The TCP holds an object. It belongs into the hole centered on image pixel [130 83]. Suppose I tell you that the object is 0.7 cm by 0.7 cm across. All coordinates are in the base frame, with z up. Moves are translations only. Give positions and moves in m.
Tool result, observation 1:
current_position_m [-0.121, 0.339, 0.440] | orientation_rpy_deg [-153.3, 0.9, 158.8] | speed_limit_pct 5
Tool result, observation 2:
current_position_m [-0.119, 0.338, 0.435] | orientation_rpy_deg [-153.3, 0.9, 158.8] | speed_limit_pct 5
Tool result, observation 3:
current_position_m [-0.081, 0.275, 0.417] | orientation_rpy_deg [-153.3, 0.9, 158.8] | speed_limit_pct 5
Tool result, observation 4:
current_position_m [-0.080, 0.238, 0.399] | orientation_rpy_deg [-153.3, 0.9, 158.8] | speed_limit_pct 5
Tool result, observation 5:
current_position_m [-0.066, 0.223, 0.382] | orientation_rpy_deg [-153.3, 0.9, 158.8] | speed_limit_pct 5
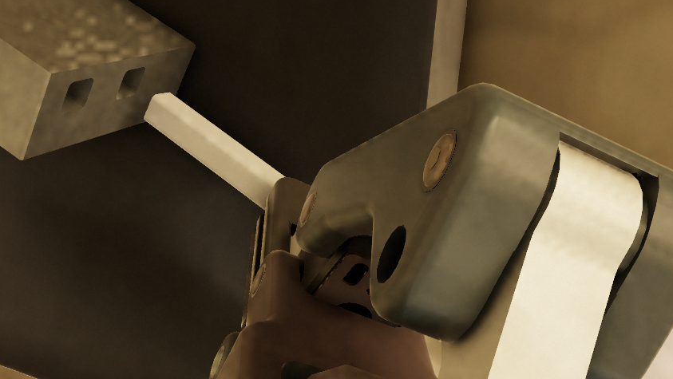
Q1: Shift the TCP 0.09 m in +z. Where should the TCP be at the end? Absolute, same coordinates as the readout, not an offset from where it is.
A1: [-0.066, 0.223, 0.472]
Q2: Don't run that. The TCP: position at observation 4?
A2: [-0.080, 0.238, 0.399]
